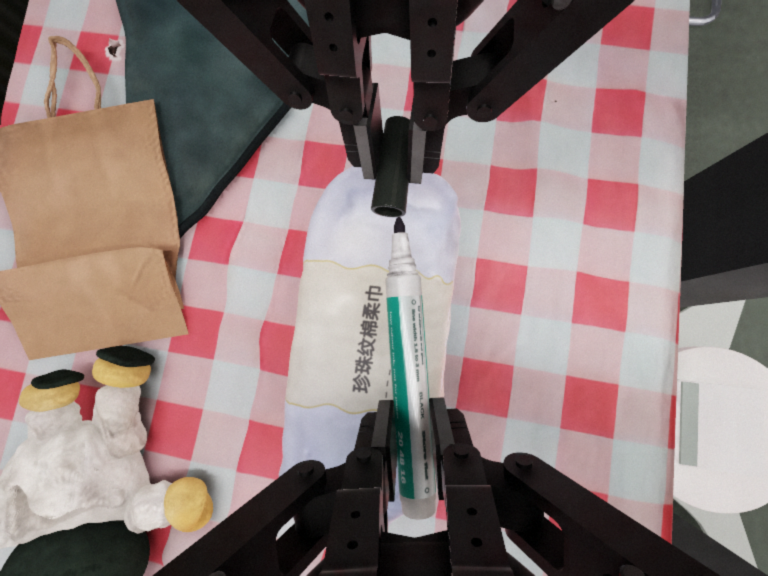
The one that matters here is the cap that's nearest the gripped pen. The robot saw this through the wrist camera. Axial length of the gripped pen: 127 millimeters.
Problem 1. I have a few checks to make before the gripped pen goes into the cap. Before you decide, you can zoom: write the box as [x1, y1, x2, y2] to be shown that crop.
[340, 170, 440, 270]
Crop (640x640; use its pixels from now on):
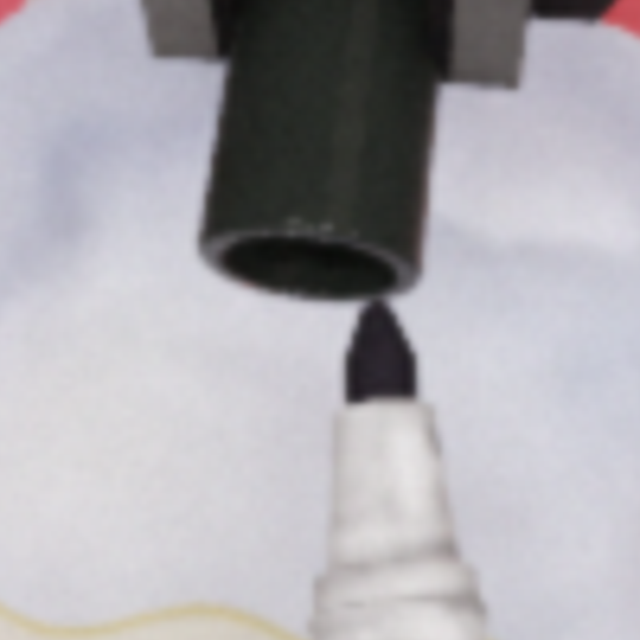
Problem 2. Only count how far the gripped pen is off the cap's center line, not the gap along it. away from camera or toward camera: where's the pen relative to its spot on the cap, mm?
toward camera, 5.1 mm
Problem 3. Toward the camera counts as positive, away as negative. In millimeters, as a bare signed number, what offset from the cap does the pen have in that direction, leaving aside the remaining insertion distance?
5.1
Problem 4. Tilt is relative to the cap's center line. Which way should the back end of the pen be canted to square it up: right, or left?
It should be canted left.
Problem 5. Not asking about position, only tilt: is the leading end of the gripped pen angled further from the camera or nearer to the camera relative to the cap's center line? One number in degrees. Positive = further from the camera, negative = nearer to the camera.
-3
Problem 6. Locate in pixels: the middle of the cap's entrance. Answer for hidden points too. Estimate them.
(308, 267)
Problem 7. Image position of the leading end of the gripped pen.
(375, 303)
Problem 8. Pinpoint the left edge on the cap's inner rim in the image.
(220, 256)
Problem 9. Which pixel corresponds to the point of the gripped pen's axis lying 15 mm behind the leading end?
(390, 516)
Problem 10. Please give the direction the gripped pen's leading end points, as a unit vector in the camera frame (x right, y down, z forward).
[-0.07, -1.00, 0.06]
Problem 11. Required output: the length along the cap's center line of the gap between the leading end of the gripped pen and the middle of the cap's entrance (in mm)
3.6 mm
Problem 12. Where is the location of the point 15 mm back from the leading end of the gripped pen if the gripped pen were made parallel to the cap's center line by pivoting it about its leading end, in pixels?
(349, 512)
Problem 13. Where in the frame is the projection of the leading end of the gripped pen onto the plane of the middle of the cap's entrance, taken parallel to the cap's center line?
(381, 253)
